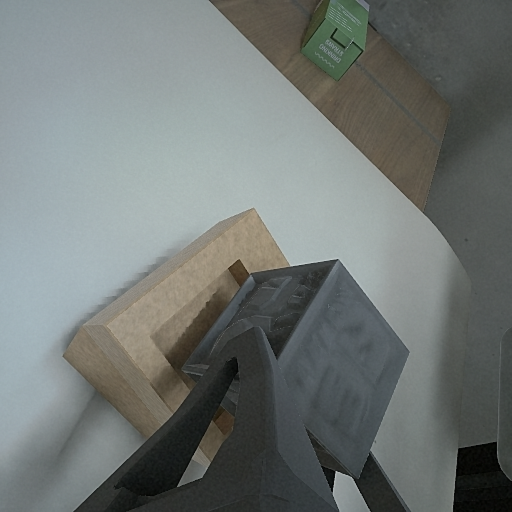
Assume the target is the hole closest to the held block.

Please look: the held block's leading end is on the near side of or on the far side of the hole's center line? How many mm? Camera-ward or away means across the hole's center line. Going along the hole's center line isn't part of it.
far side, 5.7 mm
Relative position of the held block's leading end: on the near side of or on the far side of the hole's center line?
far side
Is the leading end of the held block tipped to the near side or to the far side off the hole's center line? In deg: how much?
near side, 2.0 degrees
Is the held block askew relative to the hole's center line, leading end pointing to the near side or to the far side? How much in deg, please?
near side, 2.0 degrees
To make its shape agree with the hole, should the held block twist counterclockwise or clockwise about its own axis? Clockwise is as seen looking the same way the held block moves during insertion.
clockwise
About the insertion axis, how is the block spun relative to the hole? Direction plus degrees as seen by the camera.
CCW 10.5°
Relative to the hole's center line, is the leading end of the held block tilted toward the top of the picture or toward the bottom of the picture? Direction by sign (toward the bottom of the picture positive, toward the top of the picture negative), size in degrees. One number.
-0.6
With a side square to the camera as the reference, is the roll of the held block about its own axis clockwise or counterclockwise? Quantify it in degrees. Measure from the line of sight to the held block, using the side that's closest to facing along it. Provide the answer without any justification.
clockwise, 32.6 degrees
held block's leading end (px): (256, 356)
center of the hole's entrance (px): (232, 343)
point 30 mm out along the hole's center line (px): (270, 345)
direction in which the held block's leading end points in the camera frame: [-0.60, 0.13, 0.79]
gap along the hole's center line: 12.3 mm
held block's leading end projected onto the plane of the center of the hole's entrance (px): (241, 354)
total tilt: 2.1 degrees
